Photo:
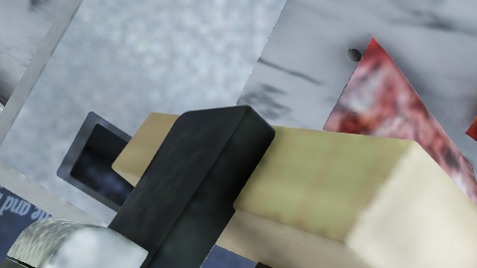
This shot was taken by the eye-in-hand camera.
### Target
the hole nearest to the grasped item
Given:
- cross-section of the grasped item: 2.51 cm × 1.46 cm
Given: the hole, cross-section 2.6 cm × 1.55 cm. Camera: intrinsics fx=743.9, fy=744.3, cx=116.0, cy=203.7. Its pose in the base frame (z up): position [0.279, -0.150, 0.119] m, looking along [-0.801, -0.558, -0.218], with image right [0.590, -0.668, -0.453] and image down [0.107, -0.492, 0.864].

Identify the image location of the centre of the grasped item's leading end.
(172, 174)

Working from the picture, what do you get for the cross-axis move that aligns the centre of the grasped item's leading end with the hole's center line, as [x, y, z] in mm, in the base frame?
[0.4, -1.2, -3.9]

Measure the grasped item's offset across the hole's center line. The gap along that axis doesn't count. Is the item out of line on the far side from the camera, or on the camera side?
On the camera side, 3.5 mm.

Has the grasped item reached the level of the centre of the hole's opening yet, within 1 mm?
No

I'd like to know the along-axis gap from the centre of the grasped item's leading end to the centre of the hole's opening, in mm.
34.4

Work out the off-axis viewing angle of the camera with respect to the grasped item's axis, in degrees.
26

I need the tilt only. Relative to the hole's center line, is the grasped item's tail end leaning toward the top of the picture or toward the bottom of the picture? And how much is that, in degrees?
11° down

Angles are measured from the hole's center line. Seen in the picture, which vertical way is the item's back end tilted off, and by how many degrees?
Down, 11°

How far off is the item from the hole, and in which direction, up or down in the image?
2.2 mm down

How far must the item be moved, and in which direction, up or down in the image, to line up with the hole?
2.2 mm up

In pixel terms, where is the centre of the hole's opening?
(124, 174)

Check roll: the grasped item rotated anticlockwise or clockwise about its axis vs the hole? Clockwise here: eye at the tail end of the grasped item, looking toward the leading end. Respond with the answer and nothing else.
Clockwise

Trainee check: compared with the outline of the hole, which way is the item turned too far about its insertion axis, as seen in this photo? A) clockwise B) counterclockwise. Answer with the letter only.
A

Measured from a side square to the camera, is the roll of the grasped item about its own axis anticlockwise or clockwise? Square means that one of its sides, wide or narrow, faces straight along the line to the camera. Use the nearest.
Clockwise

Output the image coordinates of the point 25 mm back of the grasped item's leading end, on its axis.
(230, 191)

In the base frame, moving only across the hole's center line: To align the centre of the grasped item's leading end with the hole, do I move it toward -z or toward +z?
-z

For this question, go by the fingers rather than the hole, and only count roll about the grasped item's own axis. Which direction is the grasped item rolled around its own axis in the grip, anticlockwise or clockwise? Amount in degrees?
0°

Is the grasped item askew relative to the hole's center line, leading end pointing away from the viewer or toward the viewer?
Away

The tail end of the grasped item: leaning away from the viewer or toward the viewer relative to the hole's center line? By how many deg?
3° toward

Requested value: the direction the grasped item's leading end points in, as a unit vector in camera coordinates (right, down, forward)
[-0.35, -0.16, 0.92]

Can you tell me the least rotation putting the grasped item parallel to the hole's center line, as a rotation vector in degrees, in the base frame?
[-3, 10, 5]
